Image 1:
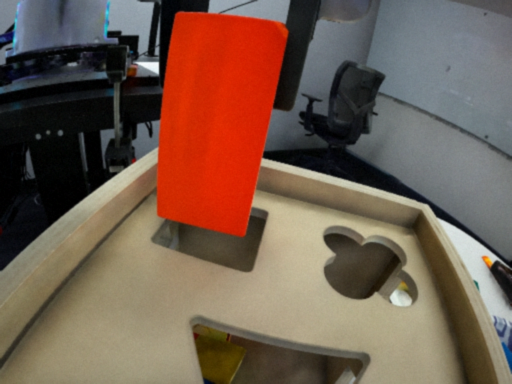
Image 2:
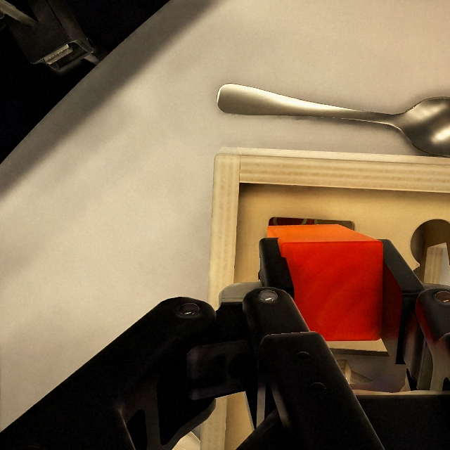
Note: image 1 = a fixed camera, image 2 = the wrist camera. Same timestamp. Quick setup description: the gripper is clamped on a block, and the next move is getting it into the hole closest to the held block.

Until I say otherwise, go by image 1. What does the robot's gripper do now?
Swing the block's tail end 5 deg closer to the camera, pivoting on its leading end. Turn it 5 deg clockwise, as seen from its tail end. Move the block 2.5 mm right and 2.2 mm closer to the camera. Then slide it straight in.

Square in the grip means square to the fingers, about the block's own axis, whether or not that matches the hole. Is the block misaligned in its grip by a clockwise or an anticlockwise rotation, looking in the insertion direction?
Anticlockwise

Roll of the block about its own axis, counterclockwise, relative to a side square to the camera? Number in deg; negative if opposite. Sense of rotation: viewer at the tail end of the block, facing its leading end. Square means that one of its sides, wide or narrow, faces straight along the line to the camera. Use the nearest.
-12
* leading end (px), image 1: (210, 206)
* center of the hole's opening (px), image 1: (215, 225)
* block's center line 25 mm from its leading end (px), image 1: (219, 137)
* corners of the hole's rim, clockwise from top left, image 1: (190, 190), (269, 211), (251, 273), (148, 240)
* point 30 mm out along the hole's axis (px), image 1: (224, 147)
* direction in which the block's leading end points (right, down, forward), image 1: [-0.18, 0.88, 0.43]
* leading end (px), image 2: (303, 261)
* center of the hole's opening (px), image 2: (308, 261)
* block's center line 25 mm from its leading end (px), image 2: (313, 271)
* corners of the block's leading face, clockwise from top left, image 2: (266, 225), (339, 223), (340, 296), (268, 298)
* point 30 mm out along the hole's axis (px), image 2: (321, 280)
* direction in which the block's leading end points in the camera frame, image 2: [0.01, -0.08, 1.00]
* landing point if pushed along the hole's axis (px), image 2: (301, 257)
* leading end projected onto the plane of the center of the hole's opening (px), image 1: (208, 220)
